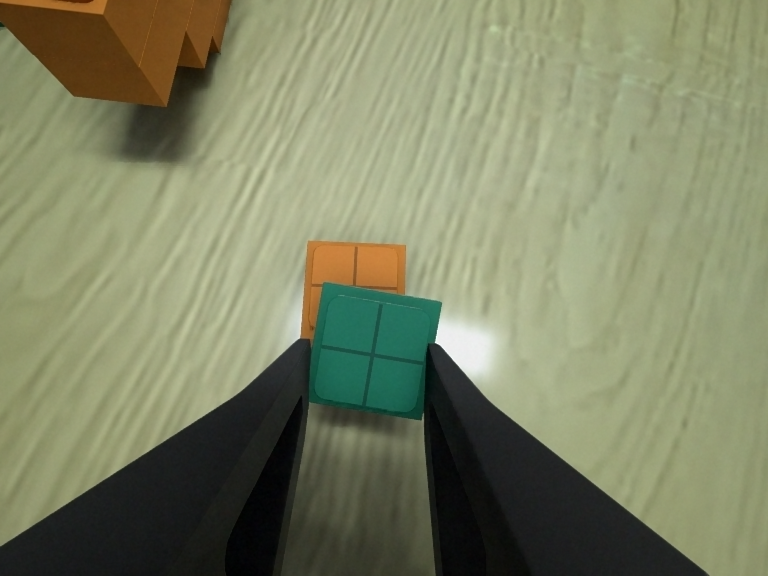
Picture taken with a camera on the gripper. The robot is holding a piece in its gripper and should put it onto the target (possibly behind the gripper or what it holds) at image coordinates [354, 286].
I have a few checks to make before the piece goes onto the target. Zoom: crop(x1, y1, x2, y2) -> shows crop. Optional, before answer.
crop(210, 130, 600, 520)
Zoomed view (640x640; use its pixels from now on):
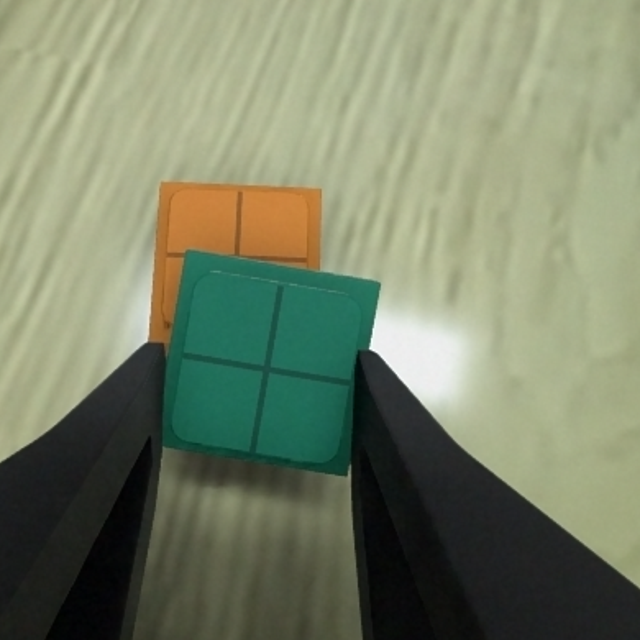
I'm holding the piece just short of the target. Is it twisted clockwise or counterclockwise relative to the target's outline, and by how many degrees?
Clockwise, 7.4 degrees.
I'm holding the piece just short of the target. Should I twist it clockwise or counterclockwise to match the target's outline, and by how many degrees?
Counterclockwise, 7.4 degrees.
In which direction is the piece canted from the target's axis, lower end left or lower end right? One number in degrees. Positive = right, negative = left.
1.1
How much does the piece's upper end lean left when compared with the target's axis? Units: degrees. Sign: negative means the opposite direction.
1.1
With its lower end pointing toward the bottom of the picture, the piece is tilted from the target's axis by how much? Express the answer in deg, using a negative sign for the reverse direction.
-15.1
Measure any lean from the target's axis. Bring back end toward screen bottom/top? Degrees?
Toward screen top, 15.1°
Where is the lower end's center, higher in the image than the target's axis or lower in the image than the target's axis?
lower
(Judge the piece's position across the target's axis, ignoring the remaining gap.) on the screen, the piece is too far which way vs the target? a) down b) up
a
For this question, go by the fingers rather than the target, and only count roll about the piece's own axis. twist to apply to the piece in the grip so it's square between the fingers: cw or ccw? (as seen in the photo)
ccw
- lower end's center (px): (267, 355)
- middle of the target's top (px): (236, 257)
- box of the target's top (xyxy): [158, 185, 311, 332]
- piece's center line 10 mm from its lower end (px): (267, 364)
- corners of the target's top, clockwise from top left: (168, 185), (311, 191), (307, 332), (158, 326)
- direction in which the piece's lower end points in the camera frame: [-0.02, -0.02, 1.00]
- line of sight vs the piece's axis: 8.5°
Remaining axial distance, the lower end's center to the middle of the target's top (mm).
Can't tell exactly from nearly end-on: probably 0 to 11 mm. A look from the side would help.
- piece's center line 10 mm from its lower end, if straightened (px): (268, 348)
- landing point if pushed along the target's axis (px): (266, 358)
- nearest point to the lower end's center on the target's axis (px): (236, 250)
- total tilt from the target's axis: 15.1°
